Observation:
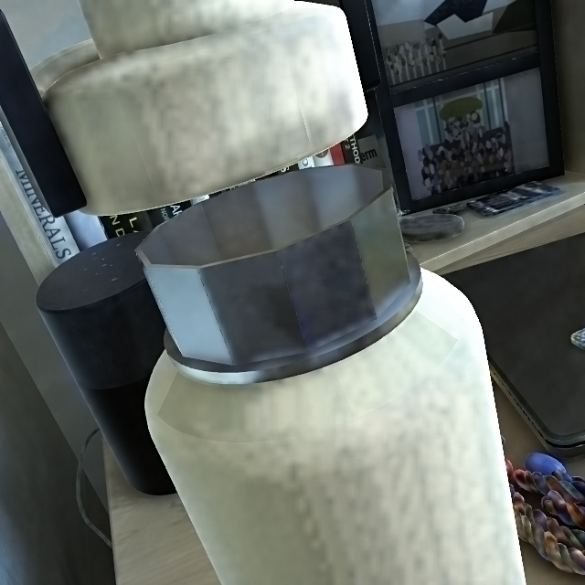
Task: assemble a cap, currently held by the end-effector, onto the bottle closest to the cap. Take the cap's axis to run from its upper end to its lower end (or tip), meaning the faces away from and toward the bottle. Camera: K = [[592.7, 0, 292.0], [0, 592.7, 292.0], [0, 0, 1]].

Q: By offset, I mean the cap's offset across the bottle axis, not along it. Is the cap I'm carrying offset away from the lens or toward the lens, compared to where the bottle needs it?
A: It's offset away from the lens.

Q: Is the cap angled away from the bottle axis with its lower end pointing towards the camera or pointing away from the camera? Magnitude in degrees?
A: 1° towards

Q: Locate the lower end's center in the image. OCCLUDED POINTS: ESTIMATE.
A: (222, 159)

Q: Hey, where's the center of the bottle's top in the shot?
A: (262, 209)

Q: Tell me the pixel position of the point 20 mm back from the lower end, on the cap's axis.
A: (193, 72)

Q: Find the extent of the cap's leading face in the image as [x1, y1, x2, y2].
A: [77, 112, 368, 218]

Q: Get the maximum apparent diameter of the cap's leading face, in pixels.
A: 305

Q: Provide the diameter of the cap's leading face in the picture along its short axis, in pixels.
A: 51

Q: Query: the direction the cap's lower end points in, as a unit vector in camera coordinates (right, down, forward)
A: [0.28, 0.88, 0.39]

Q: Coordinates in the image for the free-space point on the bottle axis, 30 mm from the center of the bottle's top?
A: (222, 83)

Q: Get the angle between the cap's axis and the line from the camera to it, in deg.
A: 81

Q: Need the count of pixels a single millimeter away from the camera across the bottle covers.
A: 1.1

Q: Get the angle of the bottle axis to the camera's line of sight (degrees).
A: 74

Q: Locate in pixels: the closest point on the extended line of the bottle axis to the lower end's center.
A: (244, 154)

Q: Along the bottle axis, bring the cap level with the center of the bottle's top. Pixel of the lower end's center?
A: (240, 212)

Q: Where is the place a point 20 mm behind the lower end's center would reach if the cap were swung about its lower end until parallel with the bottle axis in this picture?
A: (193, 72)
